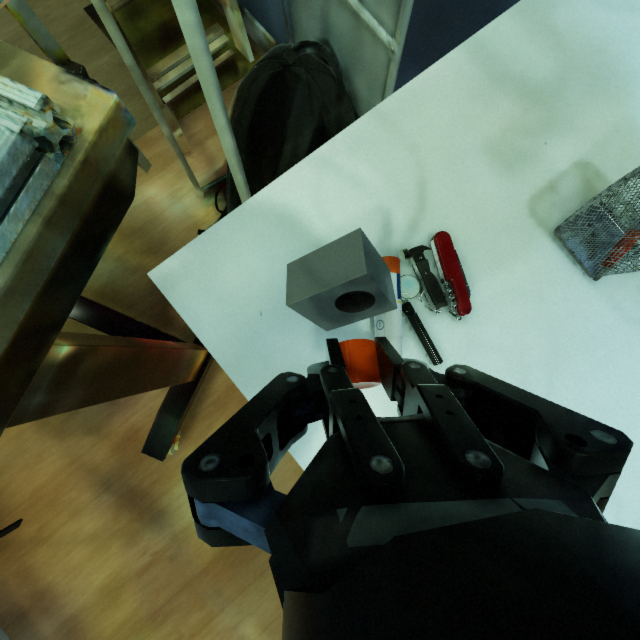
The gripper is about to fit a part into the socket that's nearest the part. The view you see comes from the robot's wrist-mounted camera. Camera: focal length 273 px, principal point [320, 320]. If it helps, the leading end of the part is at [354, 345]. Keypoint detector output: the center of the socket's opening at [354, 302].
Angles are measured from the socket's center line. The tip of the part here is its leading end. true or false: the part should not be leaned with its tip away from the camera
false
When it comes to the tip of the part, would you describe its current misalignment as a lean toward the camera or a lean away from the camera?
Toward
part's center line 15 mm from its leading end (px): [357, 369]
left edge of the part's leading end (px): [333, 348]
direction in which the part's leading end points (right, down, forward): [-0.06, -0.92, 0.40]
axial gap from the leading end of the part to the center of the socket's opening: 32.1 mm
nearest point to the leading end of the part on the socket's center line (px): [359, 345]
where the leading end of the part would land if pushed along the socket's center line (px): [349, 302]
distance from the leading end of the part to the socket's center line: 3.5 mm
